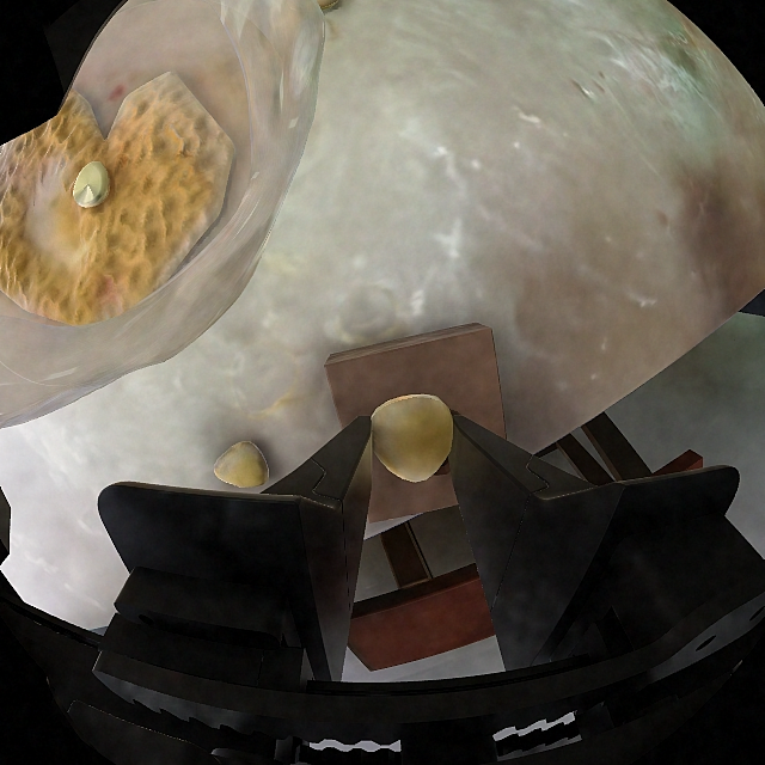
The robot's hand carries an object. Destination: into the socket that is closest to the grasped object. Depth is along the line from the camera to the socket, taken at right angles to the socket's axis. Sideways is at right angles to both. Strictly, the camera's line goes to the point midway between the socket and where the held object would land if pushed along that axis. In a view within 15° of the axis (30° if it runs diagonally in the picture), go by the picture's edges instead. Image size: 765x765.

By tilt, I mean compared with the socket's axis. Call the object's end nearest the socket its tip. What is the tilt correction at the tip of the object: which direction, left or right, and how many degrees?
Left, 4°
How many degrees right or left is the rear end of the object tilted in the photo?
4° left.
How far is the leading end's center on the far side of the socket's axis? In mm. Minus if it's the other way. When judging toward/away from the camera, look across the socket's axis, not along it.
-23
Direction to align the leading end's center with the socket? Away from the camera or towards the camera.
Away
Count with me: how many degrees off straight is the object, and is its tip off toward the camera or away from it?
11 degrees, toward the camera.
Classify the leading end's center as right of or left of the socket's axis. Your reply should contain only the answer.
Left
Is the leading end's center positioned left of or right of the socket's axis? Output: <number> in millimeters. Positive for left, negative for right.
7
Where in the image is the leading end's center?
(412, 429)
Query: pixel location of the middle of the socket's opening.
(438, 443)
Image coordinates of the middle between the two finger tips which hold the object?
(403, 432)
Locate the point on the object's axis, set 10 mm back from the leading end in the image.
(416, 448)
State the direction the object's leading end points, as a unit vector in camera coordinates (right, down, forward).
[-0.03, -0.44, 0.90]
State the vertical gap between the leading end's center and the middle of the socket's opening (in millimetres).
33 mm
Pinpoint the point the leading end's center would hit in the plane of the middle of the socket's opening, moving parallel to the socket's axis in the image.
(403, 397)
